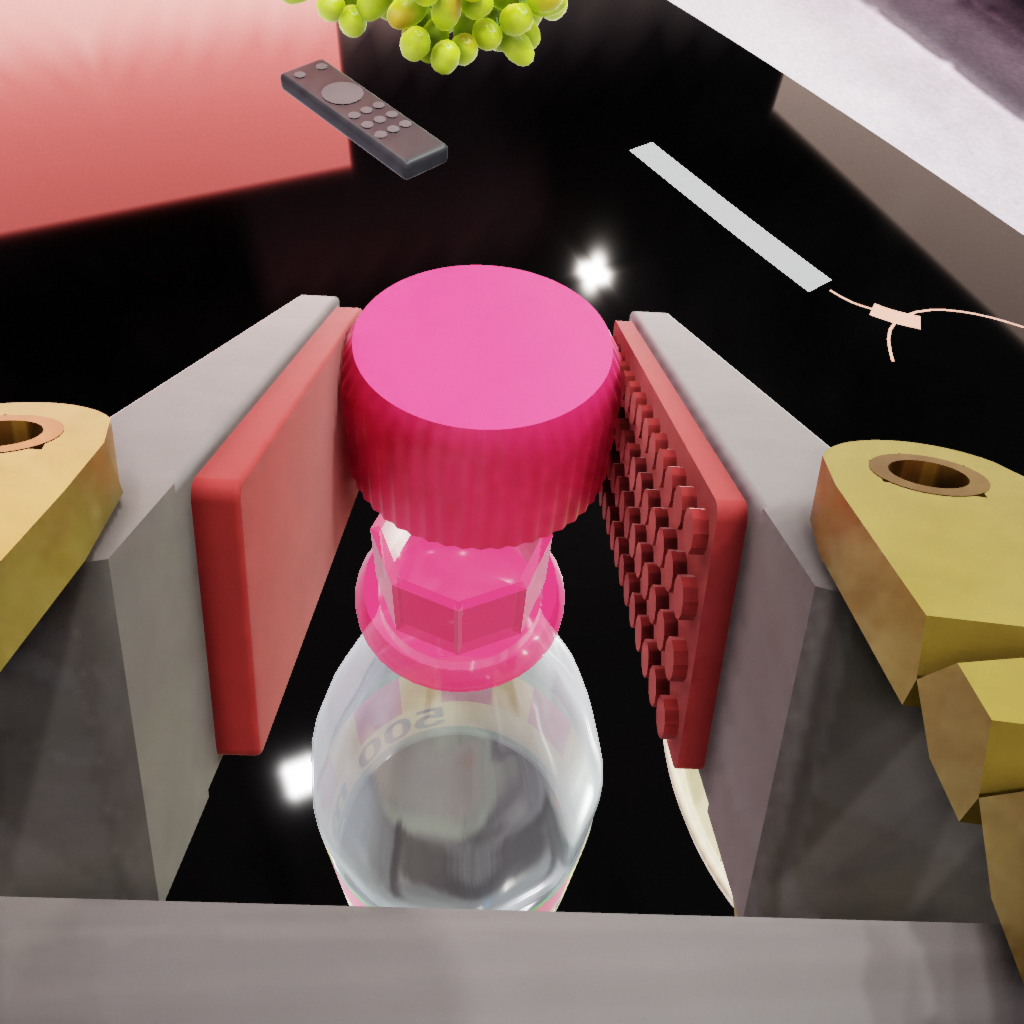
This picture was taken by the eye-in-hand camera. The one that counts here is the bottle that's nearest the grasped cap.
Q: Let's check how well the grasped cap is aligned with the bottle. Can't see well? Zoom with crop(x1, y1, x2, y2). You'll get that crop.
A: crop(250, 300, 690, 740)
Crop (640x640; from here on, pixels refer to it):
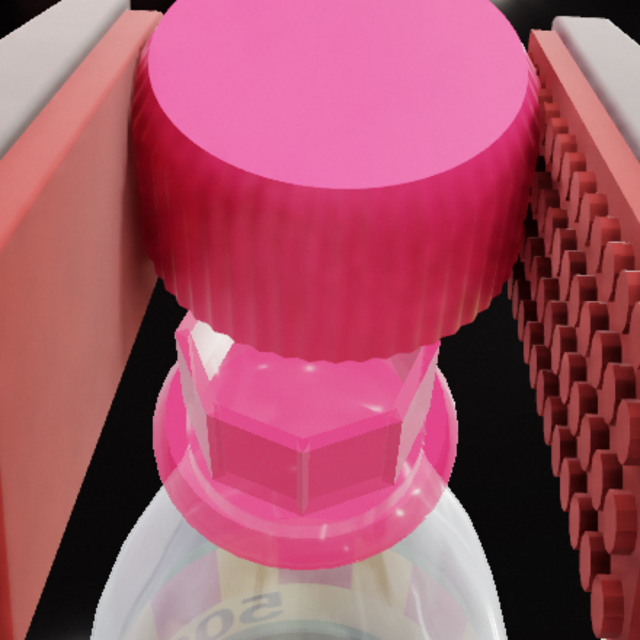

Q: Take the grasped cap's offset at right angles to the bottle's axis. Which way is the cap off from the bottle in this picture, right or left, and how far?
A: Right, 1.9 mm

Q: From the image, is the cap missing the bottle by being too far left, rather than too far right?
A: No

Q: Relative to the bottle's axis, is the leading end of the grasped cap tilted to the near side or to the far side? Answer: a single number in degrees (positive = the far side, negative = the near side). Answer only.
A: -5.0

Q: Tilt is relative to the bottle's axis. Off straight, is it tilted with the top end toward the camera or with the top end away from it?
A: Top away

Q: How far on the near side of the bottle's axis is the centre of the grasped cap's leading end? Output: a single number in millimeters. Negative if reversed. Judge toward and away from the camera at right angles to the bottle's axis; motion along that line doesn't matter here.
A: 2.6

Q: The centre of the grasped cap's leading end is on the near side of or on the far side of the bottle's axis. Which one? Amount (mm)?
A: near side, 2.6 mm

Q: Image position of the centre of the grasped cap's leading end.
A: [333, 216]

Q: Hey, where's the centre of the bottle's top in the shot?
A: [308, 337]

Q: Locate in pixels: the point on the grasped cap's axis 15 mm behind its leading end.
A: [339, 68]

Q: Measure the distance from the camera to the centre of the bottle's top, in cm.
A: 12.3 cm

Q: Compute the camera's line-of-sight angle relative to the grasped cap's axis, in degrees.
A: 45.0°

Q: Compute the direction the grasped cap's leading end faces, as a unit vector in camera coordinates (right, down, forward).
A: [-0.06, 0.66, 0.75]

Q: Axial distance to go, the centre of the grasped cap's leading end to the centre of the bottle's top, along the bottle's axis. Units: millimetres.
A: 21.0 mm

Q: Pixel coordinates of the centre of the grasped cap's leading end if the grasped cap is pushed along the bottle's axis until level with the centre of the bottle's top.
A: [327, 360]

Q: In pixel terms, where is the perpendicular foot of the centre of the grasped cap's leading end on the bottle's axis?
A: [311, 191]
